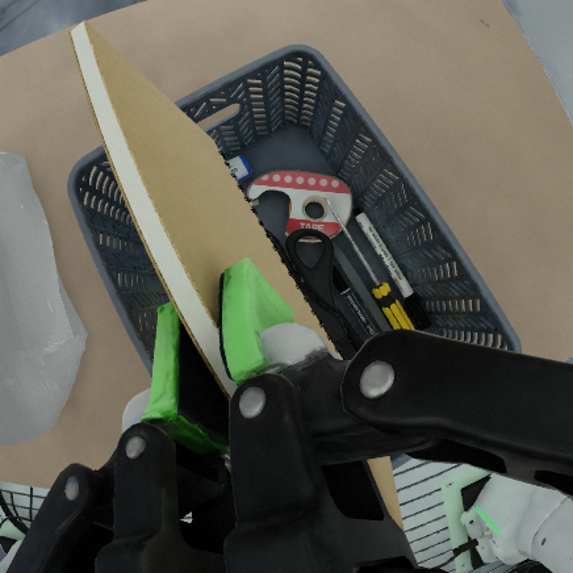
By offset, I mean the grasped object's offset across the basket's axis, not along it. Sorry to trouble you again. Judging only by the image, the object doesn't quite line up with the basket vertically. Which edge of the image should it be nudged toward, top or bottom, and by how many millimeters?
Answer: Top, 1.7 mm
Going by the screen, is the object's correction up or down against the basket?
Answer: The correction is up on the screen.
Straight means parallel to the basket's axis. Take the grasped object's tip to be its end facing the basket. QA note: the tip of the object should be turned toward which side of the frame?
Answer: Left
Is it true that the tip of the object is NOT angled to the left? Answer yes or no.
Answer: yes
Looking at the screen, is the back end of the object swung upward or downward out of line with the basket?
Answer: downward
